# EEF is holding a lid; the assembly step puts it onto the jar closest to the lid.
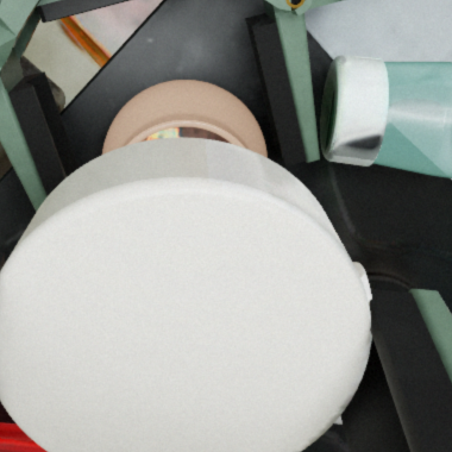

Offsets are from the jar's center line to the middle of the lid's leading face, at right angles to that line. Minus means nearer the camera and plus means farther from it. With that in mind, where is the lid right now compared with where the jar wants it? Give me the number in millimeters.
-13.9 mm
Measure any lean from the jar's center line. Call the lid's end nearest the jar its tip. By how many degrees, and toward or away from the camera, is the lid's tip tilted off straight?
9 degrees, toward the camera.
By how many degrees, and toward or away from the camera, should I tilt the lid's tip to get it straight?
9 degrees, away from the camera.
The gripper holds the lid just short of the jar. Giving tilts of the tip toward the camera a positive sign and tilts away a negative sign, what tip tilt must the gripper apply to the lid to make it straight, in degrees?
-9°
